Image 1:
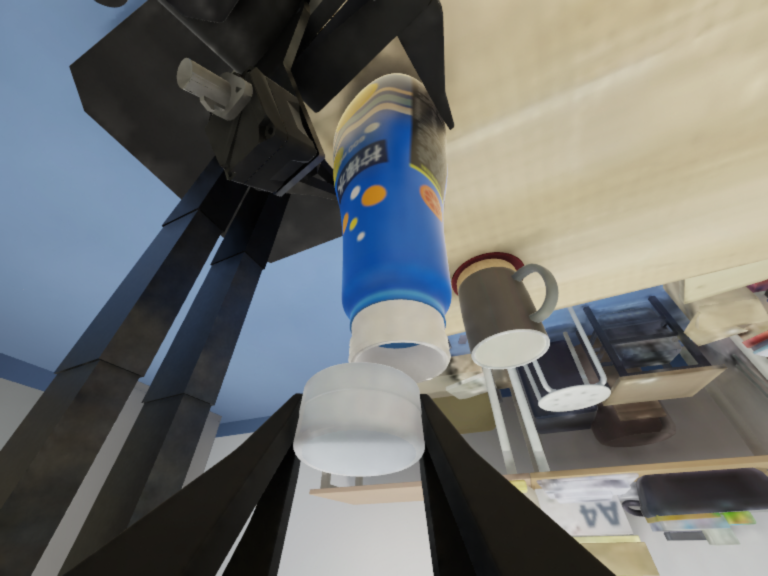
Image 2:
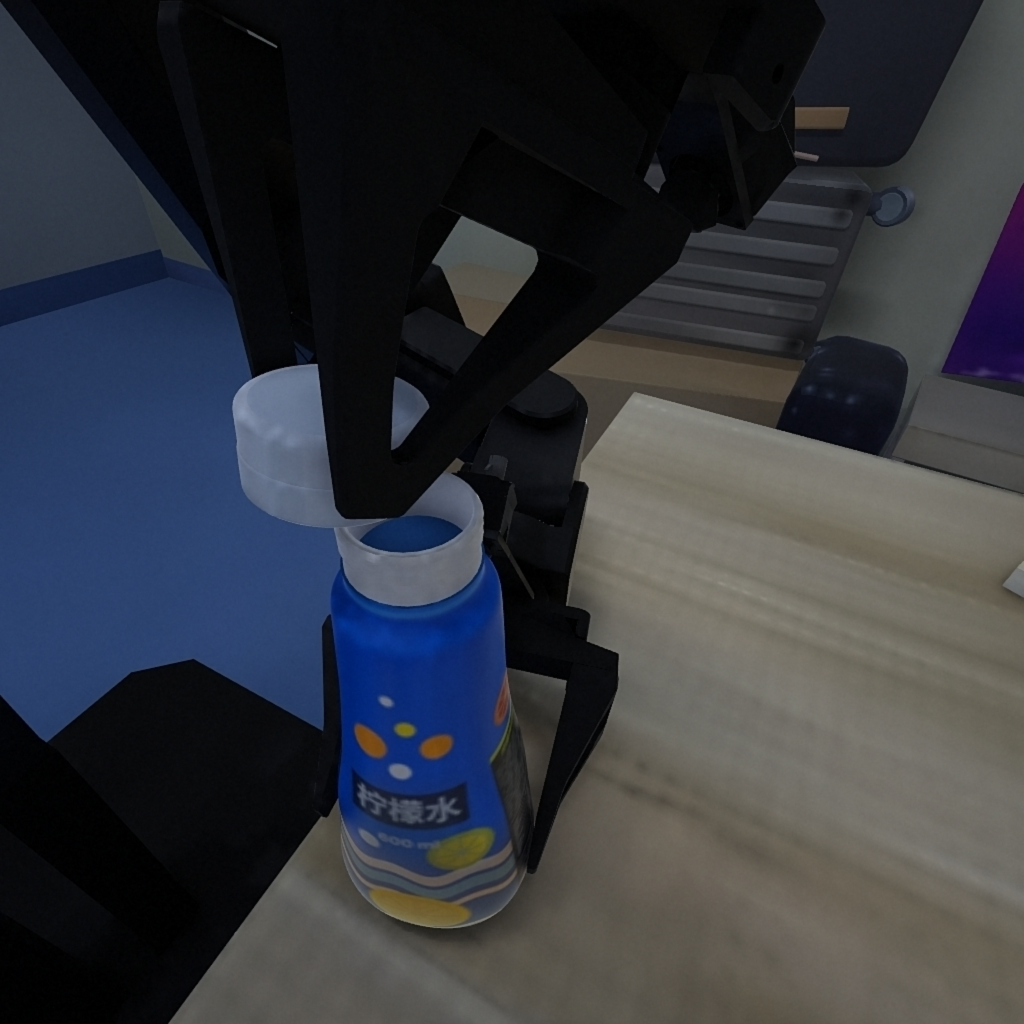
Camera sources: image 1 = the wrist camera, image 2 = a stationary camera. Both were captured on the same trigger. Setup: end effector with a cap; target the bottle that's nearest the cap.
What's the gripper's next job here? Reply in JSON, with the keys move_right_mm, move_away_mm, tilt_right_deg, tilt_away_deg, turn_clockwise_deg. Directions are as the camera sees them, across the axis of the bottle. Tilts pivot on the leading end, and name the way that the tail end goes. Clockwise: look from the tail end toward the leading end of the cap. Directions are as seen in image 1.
{"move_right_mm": 13.1, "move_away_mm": -11.0, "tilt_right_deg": 0, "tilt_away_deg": 8, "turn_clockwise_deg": 0}

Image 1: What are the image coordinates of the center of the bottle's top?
(399, 365)

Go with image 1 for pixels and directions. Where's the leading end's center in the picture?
(362, 395)

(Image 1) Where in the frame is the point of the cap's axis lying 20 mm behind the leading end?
(359, 455)

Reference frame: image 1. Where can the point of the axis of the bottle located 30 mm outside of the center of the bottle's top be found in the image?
(404, 464)

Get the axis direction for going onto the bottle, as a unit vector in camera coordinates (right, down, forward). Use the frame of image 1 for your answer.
[-0.01, -0.76, 0.66]

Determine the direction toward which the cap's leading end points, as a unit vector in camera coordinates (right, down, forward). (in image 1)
[-0.01, -0.65, 0.76]

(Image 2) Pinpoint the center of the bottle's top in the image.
(409, 508)

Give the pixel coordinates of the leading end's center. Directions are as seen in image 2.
(337, 476)

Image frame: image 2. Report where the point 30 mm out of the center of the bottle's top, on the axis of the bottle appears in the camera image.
(398, 394)

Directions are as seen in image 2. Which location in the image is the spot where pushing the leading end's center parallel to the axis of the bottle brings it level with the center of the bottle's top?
(341, 496)

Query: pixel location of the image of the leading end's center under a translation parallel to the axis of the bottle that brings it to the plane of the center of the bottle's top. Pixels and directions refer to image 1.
(362, 379)
